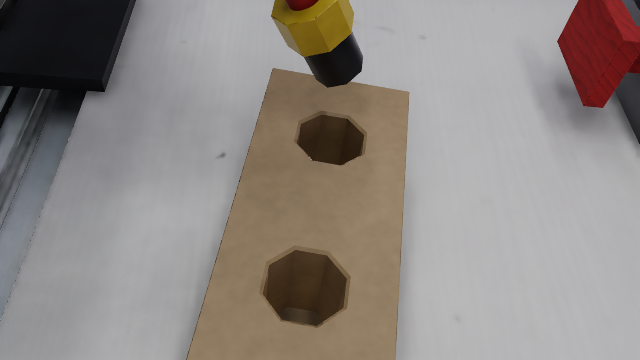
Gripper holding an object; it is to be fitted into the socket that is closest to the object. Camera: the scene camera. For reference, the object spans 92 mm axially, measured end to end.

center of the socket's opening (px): (331, 137)
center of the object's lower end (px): (339, 68)
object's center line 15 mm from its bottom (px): (323, 35)
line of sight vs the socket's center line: 44 degrees
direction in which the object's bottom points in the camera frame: [0.37, 0.54, 0.75]
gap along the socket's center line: 29.1 mm
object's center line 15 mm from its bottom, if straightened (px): (346, 31)
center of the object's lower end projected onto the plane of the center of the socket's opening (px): (329, 130)
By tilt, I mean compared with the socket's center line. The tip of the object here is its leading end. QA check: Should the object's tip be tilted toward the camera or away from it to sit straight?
The tip should be tilted 8° toward the camera.
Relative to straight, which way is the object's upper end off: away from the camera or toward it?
Its upper end is off toward the camera.
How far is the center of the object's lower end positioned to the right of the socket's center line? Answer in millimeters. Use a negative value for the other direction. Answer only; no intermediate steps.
-1.2
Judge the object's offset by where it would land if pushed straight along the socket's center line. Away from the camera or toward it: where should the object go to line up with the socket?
Toward it
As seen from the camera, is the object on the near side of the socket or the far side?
far
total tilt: 28 degrees
